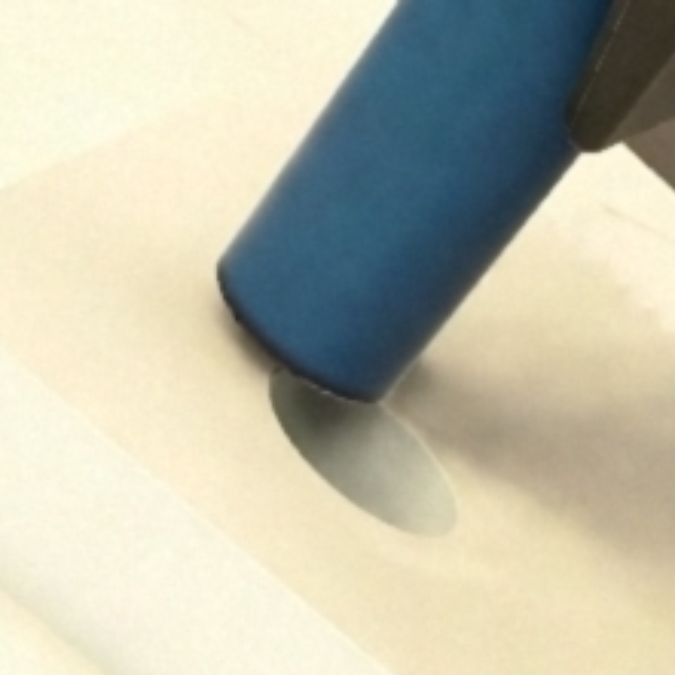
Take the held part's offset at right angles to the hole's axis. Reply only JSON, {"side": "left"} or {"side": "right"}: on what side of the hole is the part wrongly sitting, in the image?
{"side": "left"}

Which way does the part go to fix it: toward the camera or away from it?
Toward the camera, 4 mm.
